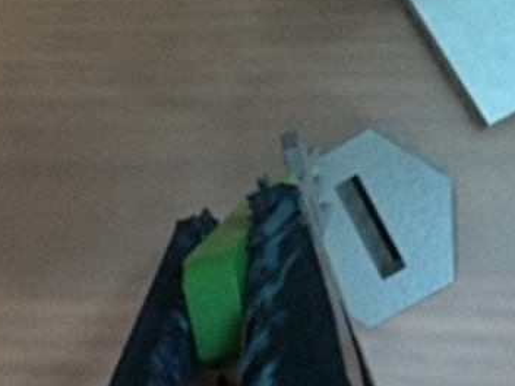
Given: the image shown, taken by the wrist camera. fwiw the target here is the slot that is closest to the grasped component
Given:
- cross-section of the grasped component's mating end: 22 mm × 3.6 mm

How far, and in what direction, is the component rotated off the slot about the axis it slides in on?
15 degrees clockwise
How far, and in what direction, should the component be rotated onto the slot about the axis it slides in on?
15 degrees counterclockwise
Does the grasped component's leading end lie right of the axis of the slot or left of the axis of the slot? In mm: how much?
left, 10.4 mm
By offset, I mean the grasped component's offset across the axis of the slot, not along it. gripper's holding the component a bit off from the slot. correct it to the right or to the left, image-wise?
to the right
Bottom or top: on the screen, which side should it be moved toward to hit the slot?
bottom
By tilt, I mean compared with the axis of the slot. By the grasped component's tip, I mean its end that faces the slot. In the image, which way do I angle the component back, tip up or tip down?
Tip down
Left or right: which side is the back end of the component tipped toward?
Right
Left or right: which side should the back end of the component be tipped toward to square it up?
Left
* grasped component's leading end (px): (314,165)
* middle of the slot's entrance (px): (369,226)
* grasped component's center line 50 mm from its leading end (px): (289,204)
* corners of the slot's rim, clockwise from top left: (333,186), (357,173), (407,267), (382,281)
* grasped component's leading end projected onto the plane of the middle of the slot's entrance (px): (329,161)
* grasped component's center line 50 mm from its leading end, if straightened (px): (261,183)
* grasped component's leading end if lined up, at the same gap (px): (358,237)
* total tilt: 7°
